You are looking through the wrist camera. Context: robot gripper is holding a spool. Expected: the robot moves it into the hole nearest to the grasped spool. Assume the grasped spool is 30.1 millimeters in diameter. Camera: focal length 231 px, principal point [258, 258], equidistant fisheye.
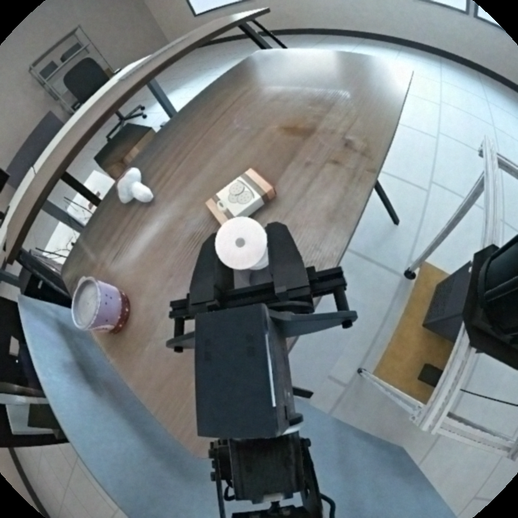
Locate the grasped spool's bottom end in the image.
[255, 250]

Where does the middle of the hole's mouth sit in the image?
[256, 267]

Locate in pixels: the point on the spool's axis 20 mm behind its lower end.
[250, 247]

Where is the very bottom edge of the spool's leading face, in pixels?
[256, 269]

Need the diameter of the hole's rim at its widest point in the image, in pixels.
39 px

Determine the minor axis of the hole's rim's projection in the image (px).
35 px

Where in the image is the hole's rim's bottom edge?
[256, 286]

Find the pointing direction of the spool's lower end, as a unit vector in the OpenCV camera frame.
[0.16, 0.04, 0.99]

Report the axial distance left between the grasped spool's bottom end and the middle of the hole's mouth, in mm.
10 mm

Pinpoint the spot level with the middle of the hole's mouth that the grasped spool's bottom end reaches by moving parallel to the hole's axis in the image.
[258, 254]

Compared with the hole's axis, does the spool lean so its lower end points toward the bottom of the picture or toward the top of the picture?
up

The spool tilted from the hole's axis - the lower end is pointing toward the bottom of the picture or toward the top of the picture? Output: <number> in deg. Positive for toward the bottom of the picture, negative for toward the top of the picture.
-19.3

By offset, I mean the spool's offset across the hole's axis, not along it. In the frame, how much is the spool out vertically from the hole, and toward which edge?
11 mm, toward the top edge

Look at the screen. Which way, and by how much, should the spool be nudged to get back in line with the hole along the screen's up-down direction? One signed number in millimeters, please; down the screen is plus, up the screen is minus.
+11 mm

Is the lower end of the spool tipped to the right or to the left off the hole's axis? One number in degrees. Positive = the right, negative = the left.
-6.1
